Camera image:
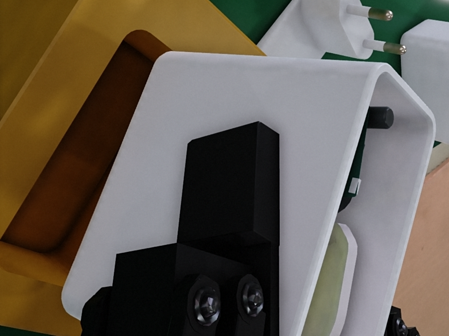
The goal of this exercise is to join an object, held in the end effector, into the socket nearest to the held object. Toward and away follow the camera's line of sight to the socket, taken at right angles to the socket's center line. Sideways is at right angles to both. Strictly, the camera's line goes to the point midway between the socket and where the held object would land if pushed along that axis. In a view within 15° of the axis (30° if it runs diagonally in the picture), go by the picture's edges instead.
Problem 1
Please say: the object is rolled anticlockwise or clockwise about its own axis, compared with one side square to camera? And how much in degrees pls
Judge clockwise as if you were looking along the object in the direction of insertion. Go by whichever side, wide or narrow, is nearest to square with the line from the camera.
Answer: Clockwise, 5°
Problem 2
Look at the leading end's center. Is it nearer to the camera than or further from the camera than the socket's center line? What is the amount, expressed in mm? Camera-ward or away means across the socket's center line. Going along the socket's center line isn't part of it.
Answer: Further, 0.6 mm
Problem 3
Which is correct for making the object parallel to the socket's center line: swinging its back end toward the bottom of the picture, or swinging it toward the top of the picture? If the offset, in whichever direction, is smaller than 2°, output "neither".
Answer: Down
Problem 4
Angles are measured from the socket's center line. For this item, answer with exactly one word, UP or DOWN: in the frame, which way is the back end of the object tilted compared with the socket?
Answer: UP
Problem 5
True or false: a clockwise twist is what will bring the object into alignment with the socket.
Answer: True
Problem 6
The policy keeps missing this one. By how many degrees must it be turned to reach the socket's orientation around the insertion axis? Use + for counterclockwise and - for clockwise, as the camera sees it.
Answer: -4°
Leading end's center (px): (158, 188)
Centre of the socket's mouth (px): (117, 164)
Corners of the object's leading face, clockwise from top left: (159, 43), (239, 97), (157, 325), (50, 310)
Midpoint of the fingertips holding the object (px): (298, 175)
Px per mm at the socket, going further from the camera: 3.3
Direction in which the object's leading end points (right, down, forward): [-0.80, -0.10, 0.59]
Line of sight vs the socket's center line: 37°
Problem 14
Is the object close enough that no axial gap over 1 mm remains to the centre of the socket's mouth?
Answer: No
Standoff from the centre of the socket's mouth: 16.8 mm
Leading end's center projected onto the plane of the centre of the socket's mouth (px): (118, 167)
